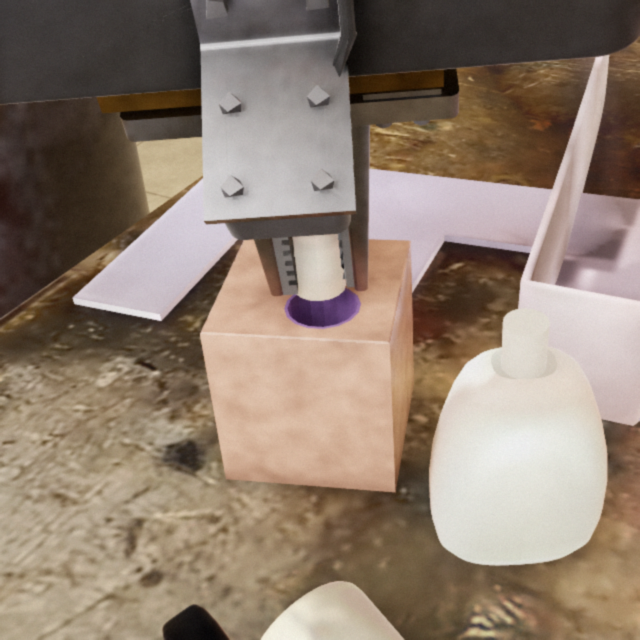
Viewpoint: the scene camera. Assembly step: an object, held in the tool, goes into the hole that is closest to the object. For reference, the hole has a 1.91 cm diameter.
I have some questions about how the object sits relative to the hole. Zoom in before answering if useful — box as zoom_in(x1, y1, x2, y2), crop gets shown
zoom_in(270, 230, 400, 360)
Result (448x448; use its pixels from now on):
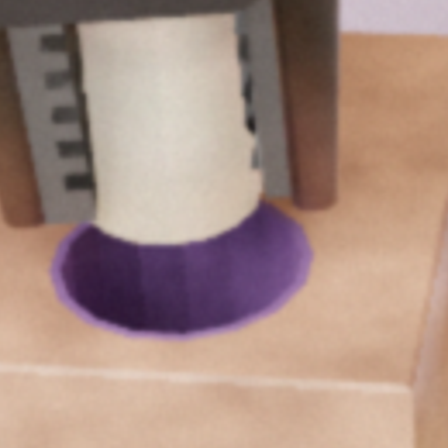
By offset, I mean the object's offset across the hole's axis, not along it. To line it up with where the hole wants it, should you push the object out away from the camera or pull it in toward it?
Pull in
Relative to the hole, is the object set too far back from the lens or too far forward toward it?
Too far back from the lens, 2 mm.
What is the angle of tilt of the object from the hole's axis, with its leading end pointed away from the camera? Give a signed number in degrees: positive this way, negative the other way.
-1
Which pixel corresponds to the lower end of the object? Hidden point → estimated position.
(171,195)
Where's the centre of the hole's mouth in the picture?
(181,262)
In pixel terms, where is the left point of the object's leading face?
(81,203)
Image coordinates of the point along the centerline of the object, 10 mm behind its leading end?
(161,88)
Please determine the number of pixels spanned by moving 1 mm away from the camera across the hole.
7.2
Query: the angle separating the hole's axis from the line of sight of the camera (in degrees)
55°
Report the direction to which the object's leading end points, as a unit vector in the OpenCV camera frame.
[0.08, 0.82, 0.57]
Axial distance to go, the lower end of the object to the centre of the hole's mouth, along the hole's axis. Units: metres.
0.005 m
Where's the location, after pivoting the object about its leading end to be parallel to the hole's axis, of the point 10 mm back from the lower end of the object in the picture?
(162,88)
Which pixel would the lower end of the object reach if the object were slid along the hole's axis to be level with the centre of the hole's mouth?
(176,249)
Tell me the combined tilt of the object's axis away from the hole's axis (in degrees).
1°
